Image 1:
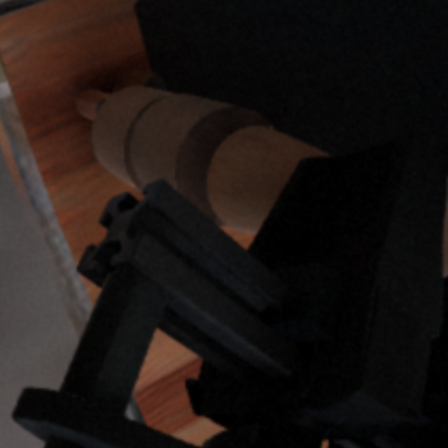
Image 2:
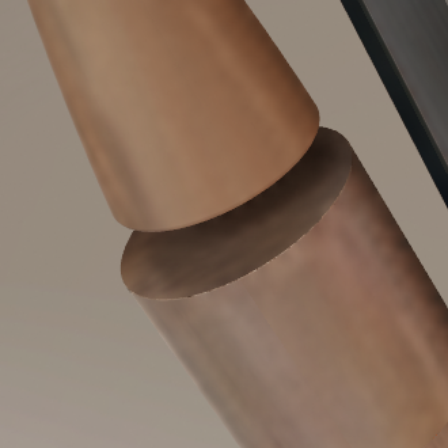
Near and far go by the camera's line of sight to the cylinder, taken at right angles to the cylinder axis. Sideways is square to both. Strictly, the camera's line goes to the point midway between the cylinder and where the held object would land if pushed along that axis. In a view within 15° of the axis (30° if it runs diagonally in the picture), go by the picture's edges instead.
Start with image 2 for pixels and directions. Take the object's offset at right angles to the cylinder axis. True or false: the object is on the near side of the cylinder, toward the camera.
True
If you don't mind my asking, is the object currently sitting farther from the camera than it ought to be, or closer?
closer
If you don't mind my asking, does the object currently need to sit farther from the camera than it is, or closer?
farther
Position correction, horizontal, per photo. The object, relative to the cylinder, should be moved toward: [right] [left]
Left
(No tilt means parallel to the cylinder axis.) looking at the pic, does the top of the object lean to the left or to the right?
right
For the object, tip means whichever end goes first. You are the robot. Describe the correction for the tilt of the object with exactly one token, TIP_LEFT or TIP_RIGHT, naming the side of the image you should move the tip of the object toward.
TIP_RIGHT
